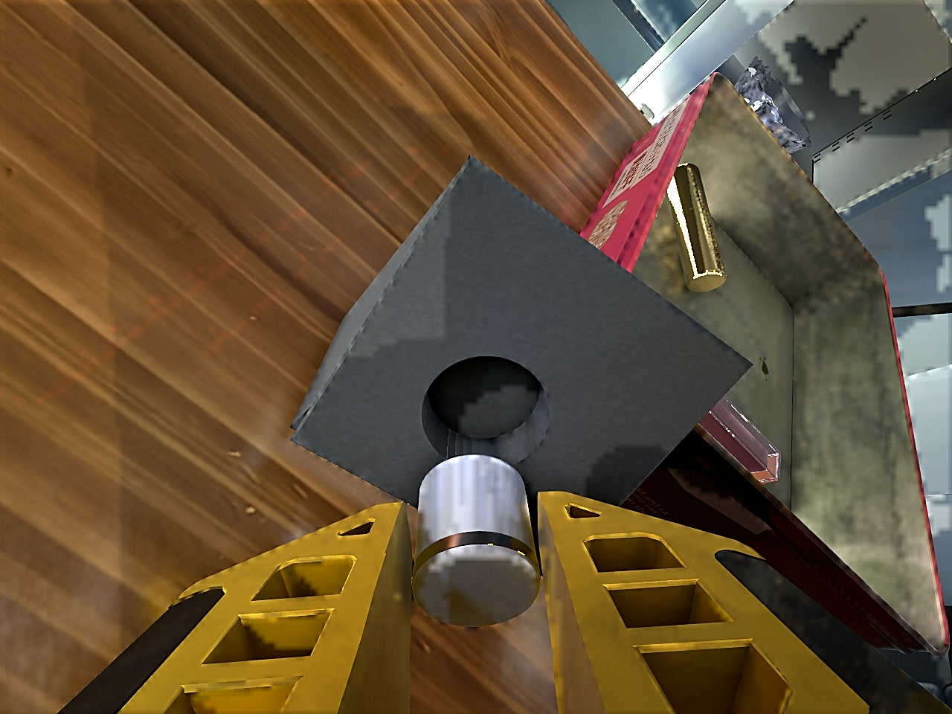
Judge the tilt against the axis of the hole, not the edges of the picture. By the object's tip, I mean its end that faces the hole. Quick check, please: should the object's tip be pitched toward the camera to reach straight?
No
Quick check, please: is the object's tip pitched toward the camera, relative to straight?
Yes
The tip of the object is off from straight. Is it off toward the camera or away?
toward
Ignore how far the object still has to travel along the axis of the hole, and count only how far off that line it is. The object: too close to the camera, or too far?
Too far
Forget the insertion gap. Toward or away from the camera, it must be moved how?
Toward the camera
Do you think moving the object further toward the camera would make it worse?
No
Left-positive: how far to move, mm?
-3.3 mm
